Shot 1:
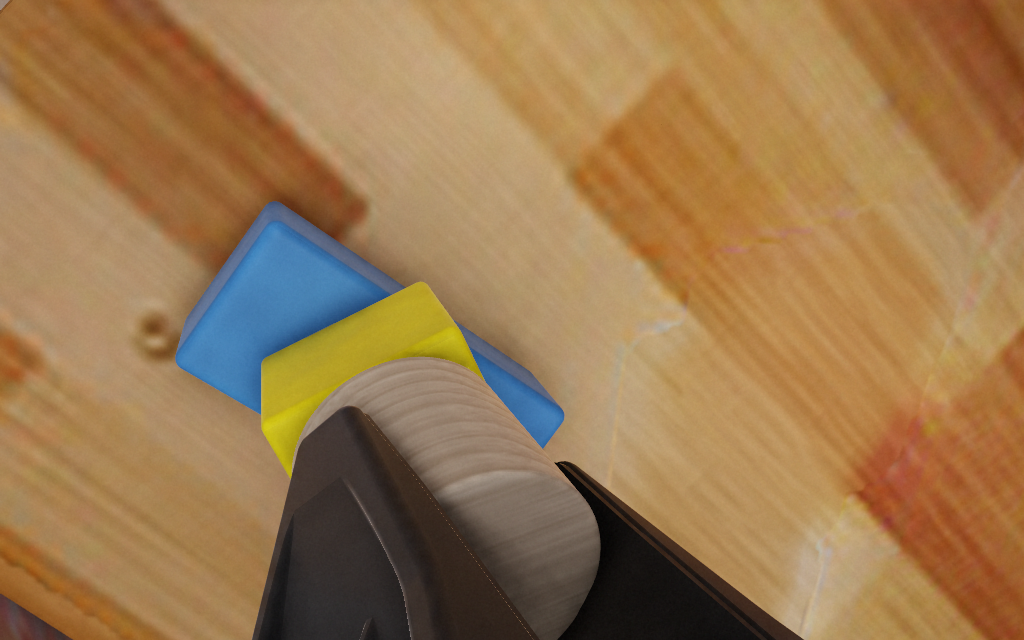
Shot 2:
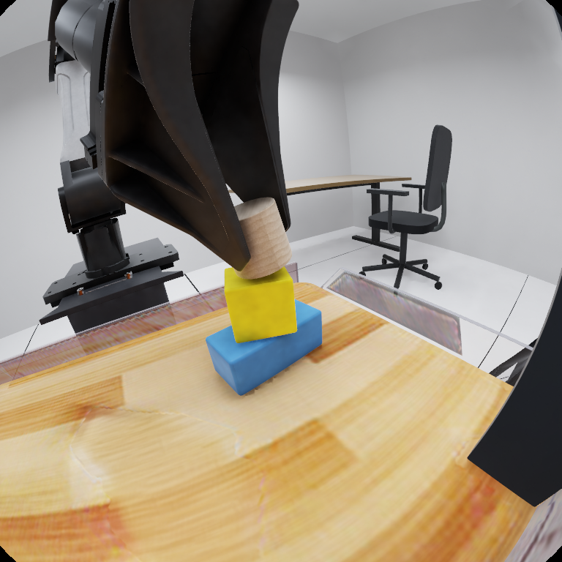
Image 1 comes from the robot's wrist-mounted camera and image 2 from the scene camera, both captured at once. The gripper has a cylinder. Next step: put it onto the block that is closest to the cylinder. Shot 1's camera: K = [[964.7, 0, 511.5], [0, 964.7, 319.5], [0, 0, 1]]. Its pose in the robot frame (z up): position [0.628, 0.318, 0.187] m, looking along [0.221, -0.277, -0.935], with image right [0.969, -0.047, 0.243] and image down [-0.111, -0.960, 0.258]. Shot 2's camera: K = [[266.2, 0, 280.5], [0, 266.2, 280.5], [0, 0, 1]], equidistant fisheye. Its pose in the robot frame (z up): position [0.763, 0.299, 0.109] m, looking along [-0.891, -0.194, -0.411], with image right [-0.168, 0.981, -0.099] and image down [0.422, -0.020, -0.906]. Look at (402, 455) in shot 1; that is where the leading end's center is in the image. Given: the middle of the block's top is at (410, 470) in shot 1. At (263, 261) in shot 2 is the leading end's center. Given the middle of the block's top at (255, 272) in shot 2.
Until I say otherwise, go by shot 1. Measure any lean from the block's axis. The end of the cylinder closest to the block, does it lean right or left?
It leans left.
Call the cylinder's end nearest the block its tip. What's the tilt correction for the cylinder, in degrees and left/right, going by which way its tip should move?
7° right
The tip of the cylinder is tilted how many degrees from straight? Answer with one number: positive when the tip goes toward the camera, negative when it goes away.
+12°
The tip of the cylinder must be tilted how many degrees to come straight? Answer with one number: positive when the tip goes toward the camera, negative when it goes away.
-12°
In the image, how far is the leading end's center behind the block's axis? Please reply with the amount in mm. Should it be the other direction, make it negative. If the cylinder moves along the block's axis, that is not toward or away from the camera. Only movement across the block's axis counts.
-5.0
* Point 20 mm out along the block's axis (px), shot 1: (433, 535)
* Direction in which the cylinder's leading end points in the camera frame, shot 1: [-0.41, -0.40, 0.82]
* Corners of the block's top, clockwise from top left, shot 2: (223, 267), (280, 258), (293, 278), (223, 291)
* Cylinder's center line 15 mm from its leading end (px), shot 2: (253, 235)
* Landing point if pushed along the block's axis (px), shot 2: (264, 271)
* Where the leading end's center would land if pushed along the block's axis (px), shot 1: (397, 441)
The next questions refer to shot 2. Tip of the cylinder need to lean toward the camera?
Yes
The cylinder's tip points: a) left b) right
b
